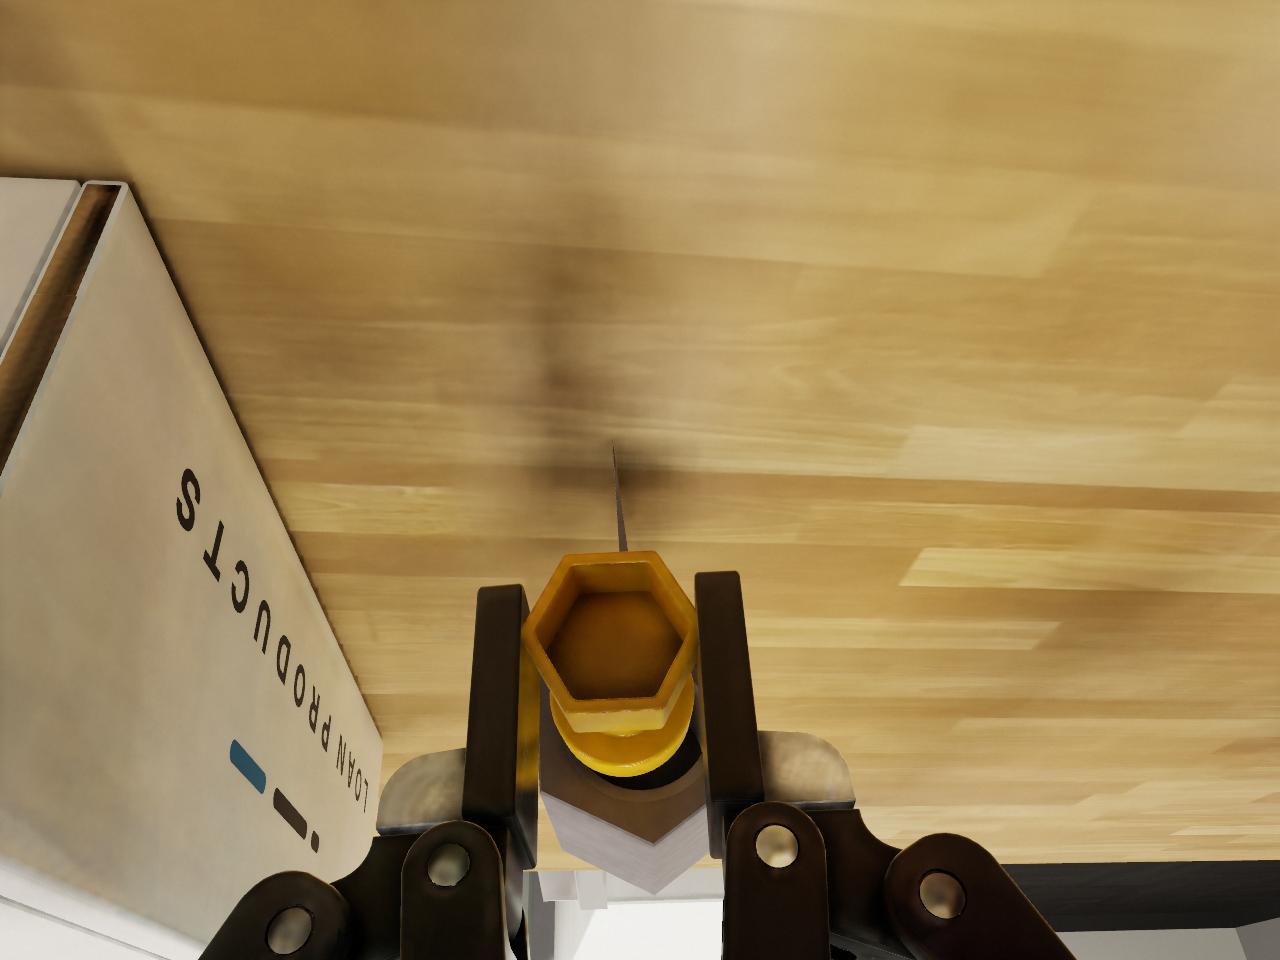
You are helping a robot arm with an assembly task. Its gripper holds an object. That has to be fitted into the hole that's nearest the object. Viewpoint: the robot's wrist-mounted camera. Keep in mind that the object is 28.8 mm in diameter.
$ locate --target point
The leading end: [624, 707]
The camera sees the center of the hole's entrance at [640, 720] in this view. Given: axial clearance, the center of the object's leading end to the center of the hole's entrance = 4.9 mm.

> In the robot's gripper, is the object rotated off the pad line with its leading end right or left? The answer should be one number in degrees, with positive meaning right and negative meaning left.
-1.5
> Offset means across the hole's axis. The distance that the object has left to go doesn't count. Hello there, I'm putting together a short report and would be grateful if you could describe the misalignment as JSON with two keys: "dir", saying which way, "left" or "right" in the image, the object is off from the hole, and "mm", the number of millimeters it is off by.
{"dir": "left", "mm": 3}
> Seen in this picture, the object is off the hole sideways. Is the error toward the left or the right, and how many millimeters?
Toward the left, 3 mm
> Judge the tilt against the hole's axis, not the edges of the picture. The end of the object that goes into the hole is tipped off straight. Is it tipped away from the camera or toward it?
away
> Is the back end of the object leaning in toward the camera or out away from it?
toward
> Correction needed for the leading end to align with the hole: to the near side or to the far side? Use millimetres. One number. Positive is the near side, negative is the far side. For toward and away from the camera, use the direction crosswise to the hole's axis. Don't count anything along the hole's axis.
+1
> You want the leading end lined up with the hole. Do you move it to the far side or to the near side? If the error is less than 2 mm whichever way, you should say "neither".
neither
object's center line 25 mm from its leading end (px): [620, 683]
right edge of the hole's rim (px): [708, 715]
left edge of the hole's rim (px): [572, 725]
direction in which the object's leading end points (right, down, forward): [0.01, 0.41, 0.91]
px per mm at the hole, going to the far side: 4.5
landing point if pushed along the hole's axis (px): [624, 715]
